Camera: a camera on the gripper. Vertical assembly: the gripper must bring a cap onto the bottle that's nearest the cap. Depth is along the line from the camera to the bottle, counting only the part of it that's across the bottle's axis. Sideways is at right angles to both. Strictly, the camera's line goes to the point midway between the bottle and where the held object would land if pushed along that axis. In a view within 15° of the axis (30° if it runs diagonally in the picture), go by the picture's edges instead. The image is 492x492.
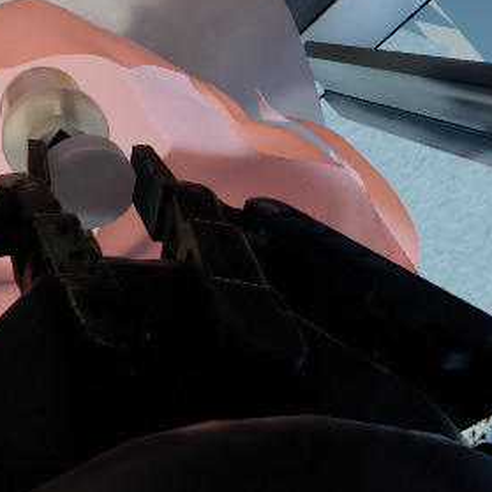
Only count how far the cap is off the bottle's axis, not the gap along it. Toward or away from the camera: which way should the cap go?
Toward the camera

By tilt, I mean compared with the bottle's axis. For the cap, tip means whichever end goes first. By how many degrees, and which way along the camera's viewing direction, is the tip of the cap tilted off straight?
7° toward the camera

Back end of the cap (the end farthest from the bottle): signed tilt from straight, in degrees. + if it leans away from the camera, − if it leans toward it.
7°

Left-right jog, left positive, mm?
4.6 mm

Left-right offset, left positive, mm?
-4.6 mm

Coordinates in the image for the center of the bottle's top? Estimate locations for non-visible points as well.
(64, 159)

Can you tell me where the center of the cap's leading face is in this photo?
(82, 175)

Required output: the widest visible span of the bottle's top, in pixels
69

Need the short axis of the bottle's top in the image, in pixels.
62

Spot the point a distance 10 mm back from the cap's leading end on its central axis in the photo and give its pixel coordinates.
(88, 188)

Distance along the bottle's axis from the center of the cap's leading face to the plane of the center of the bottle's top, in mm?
9.3 mm

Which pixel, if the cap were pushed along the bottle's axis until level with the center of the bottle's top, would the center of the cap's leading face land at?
(78, 166)
